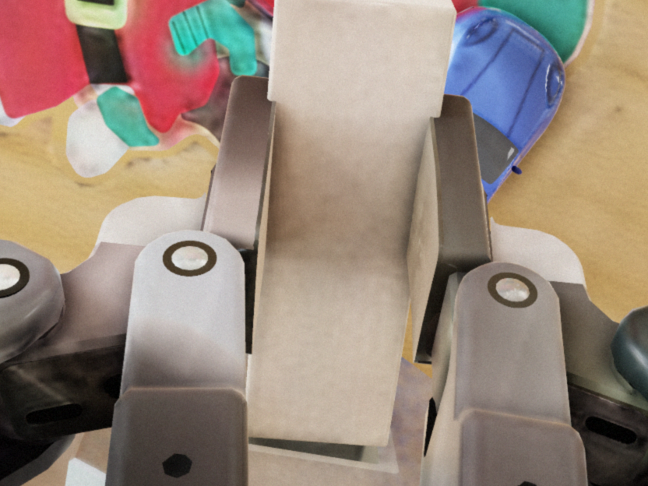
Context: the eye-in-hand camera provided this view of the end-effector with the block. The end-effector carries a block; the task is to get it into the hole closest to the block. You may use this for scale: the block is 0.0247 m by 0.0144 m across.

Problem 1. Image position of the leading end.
[315, 417]
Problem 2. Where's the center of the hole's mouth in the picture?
[301, 426]
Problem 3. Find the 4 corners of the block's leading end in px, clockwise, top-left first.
[248, 387], [383, 397], [387, 448], [242, 438]
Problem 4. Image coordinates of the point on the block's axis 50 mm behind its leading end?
[346, 155]
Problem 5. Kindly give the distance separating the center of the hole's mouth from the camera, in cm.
17.3 cm
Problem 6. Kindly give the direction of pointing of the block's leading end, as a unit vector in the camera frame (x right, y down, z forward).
[-0.12, 0.88, 0.45]
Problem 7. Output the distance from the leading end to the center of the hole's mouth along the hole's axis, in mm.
2.5 mm
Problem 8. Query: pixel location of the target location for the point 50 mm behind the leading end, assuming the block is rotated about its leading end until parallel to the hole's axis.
[380, 146]
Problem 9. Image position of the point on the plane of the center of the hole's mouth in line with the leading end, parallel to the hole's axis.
[312, 429]
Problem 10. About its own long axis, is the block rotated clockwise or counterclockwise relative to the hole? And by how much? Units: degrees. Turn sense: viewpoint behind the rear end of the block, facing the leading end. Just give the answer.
clockwise, 1°
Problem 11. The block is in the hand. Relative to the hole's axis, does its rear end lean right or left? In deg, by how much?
left, 6°
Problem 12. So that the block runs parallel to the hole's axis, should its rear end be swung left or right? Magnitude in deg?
right, 6°
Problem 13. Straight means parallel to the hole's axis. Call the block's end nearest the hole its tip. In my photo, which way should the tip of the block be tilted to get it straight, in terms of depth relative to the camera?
Toward the camera
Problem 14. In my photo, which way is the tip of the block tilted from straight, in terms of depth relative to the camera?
Away from the camera
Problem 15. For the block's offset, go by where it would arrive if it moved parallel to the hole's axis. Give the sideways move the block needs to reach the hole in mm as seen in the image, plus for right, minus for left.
-2.1 mm
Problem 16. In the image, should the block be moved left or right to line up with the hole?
Left
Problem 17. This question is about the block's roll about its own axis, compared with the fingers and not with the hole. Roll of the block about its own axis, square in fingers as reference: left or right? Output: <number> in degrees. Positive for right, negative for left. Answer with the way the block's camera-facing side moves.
0
